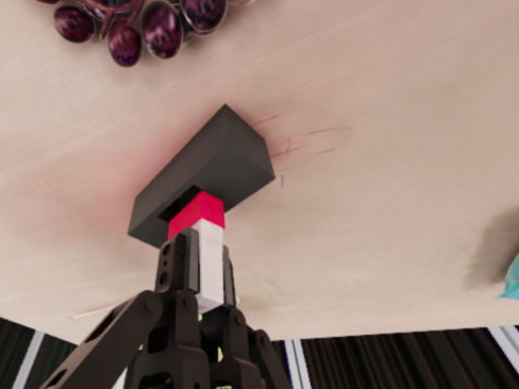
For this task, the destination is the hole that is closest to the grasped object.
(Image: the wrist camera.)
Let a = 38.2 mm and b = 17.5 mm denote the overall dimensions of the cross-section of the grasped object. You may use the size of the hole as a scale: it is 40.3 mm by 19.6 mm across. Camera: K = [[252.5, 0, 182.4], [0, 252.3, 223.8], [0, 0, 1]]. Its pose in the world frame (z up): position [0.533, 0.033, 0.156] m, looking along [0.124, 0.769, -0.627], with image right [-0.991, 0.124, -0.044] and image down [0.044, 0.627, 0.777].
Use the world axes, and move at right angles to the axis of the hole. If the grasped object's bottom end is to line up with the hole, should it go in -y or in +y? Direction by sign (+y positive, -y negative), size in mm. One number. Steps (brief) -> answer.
Move right ≈ -6.7 mm, along [-0.99, 0.12, 0.00]
Move away from the camera ≈ 0.1 mm, along [0.12, 0.99, 0.00]
y: -6.7 × 0.12 + 0.1 × 0.99 = -0.7 mm
=> -0.7
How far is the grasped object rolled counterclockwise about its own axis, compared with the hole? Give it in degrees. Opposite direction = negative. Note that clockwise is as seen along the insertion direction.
6
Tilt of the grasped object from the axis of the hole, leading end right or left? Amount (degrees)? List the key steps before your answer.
Leading end at (195, 212)
10 mm back along its center line: (194, 224)
If it were straight, that would be at (194, 223)
The difference has a component of 0.0 px left
At about 1.57 px/mm, that's 0.0 / 1.57 = 0.0 mm
Its rear end leans asin(0.0 / 10) = 0° that way
=> 0 degrees
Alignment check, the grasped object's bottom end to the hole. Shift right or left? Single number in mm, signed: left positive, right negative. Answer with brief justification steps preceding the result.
Leading end at (195, 212), hole at (185, 208)
Gap along the axis ≈ 3.1 mm
Pushed straight in, it lands at (195, 208)
Its miss has a component of 9.9 px right
Scale that way ≈ 1.49 px/mm
Offset = 9.9 / 1.49 = 6.6 mm
=> 6.6
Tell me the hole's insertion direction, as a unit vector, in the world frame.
[0.00, 0.00, -1.00]
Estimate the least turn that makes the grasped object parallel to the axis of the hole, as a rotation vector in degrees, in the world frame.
[1, 0, 0]
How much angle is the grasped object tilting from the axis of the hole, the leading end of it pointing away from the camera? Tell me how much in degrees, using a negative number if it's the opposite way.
-1
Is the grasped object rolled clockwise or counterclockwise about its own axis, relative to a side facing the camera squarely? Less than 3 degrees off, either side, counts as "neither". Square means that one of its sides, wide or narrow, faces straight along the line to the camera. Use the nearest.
clockwise
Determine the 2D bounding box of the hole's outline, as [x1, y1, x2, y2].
[156, 184, 217, 228]
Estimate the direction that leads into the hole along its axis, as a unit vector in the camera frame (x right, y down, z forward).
[0.04, -0.78, 0.63]
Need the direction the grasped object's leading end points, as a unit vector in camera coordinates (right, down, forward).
[0.05, -0.79, 0.61]
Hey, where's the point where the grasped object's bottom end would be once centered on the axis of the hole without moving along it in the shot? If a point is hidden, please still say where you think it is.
(185, 211)
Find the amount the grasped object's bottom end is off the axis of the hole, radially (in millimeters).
6.7 mm
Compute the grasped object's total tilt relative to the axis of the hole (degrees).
1 degree
